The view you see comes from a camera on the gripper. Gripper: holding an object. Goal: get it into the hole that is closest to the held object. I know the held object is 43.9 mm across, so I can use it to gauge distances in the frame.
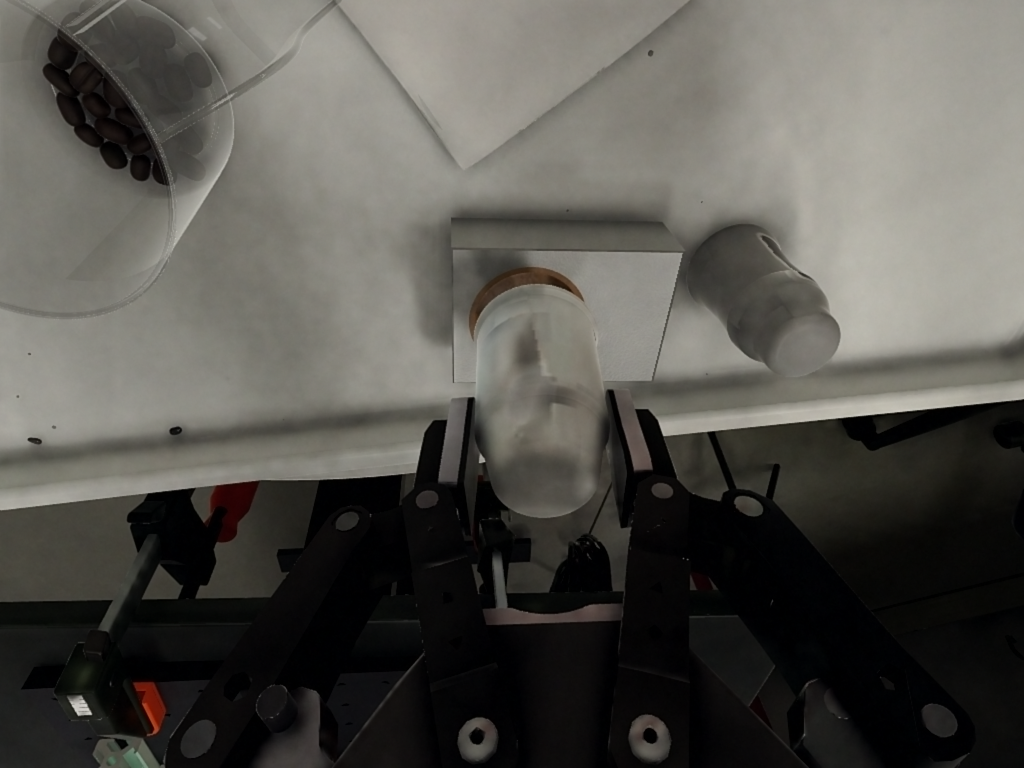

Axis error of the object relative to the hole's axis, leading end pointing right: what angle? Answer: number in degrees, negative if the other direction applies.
5
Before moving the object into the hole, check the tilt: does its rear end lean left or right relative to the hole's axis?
left
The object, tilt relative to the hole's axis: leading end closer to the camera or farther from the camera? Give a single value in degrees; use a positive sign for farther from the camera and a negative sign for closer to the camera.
-1
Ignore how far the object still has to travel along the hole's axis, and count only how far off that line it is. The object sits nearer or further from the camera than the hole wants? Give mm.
Nearer, 13.4 mm.
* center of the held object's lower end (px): (535,337)
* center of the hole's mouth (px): (528,321)
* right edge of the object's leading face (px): (596,326)
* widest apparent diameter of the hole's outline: 107 px
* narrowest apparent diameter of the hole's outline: 92 px
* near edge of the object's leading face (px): (523,283)
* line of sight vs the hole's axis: 31°
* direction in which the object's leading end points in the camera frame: [-0.01, -0.62, 0.78]
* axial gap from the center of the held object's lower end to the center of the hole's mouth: 33.9 mm
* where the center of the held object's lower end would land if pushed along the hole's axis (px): (525,292)
